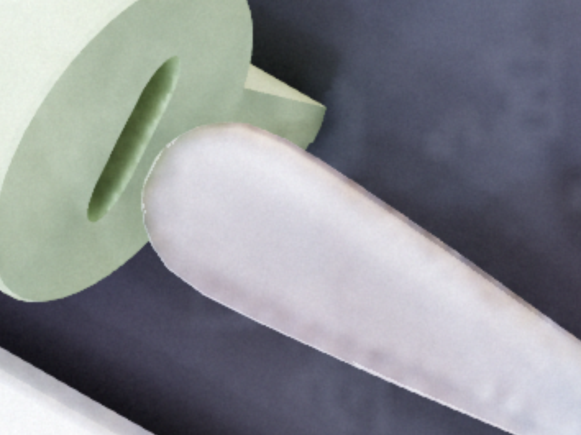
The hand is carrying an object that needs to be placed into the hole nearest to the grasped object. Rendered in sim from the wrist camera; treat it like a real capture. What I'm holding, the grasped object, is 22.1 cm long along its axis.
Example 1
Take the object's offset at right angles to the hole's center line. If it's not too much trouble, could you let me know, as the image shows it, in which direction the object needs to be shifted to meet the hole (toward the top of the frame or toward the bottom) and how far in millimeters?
Toward the top of the frame, 1.5 mm
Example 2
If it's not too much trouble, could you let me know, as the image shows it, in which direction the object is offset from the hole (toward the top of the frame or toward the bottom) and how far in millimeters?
Toward the bottom of the frame, 1.5 mm
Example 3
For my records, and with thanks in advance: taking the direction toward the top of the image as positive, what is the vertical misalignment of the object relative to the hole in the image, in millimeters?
-1.5 mm
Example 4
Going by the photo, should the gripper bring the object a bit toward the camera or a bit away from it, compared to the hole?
A bit away from the camera, 4.8 mm.
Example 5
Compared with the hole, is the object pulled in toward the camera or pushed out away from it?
Pulled in
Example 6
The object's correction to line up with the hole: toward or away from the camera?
Away
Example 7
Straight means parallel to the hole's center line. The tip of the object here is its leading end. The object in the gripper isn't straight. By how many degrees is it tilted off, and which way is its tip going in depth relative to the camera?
9°, tip toward the camera
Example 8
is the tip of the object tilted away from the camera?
no
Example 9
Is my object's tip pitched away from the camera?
No.
